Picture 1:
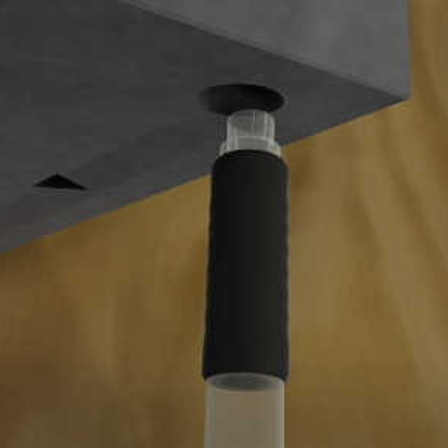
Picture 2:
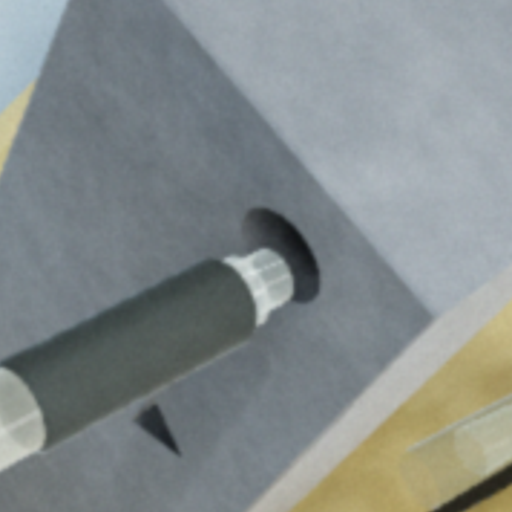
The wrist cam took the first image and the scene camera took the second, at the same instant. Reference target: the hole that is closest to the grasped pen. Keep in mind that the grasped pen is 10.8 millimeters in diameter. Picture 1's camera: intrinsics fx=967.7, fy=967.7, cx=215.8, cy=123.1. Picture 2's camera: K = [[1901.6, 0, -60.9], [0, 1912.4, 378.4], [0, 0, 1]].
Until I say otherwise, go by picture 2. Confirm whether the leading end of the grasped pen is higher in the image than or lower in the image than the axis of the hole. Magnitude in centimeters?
0.1 cm lower

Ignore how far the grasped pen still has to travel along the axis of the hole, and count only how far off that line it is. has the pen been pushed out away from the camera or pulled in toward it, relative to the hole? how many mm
pulled in toward the camera, 1 mm

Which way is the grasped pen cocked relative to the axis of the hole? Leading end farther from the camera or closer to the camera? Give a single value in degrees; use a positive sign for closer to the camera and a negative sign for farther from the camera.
-6

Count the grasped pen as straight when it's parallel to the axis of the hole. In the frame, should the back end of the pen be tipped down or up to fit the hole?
down
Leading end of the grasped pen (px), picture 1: (250, 120)
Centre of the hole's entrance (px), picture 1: (239, 100)
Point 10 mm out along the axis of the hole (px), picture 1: (237, 167)
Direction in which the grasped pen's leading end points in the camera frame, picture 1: [0.04, -0.88, 0.47]
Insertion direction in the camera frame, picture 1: [0.03, -0.94, 0.34]
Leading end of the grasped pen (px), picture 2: (273, 275)
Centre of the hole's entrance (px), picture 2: (280, 255)
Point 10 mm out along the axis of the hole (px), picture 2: (217, 299)
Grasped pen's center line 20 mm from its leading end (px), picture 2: (139, 345)
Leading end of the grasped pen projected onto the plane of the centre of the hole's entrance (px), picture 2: (291, 262)
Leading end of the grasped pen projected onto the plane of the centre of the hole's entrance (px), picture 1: (251, 101)
